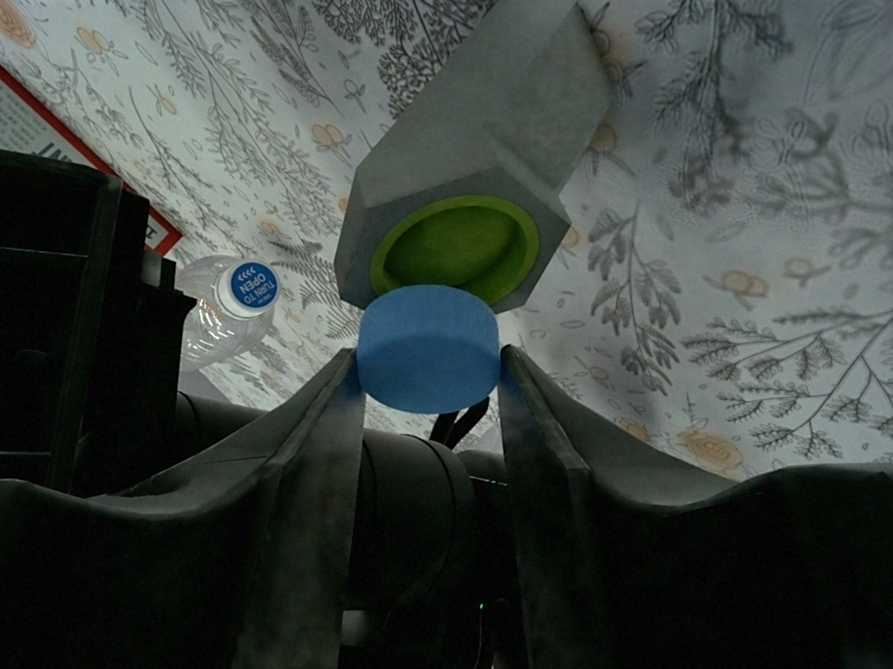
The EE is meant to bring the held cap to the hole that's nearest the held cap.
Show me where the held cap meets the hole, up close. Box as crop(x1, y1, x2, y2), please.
crop(300, 190, 620, 510)
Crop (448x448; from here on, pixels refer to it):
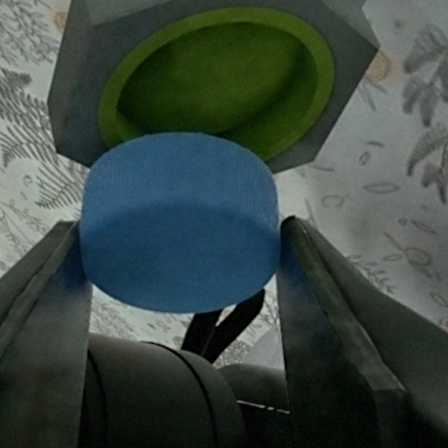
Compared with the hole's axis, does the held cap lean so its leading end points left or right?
right
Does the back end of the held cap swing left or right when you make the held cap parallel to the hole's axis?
right
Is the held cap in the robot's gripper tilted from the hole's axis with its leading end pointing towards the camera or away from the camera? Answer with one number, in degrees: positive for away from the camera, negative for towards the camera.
4
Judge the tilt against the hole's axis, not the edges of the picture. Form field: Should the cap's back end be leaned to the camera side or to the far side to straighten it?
The back end should be leaned 4° to the far side.
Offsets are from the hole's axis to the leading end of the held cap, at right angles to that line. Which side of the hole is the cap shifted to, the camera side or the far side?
The far side, 6.6 mm.
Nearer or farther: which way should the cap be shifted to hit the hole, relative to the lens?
Nearer
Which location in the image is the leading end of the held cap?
(180, 196)
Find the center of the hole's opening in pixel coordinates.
(218, 102)
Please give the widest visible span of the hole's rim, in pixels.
208
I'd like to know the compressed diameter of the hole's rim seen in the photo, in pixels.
139
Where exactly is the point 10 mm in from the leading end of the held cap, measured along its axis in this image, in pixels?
(179, 244)
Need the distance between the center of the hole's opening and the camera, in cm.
15.2 cm
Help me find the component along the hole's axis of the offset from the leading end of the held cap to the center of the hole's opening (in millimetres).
11.5
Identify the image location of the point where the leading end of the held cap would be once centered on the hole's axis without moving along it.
(235, 153)
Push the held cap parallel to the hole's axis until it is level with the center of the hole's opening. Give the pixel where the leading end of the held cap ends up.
(166, 145)
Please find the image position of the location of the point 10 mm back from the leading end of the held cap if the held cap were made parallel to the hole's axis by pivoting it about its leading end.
(194, 244)
